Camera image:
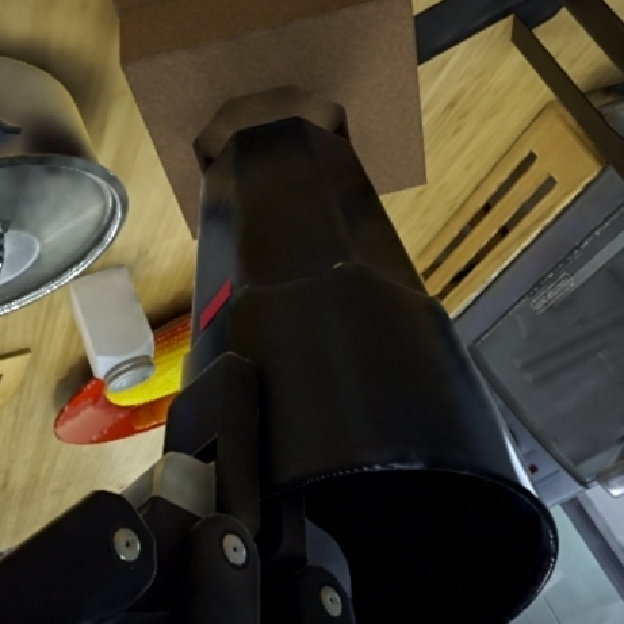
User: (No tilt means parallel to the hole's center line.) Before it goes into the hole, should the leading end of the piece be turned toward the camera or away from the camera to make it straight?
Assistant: toward
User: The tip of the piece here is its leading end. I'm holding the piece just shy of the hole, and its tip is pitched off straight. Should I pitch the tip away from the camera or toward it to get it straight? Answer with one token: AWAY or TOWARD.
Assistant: TOWARD
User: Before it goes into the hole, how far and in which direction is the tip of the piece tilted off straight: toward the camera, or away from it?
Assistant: 10° away from the camera
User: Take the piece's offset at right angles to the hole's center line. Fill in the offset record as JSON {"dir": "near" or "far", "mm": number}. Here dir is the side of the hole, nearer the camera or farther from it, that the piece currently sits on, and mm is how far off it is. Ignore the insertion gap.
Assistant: {"dir": "near", "mm": 11.3}
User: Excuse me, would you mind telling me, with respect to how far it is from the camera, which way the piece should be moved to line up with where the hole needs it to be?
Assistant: Farther from the camera
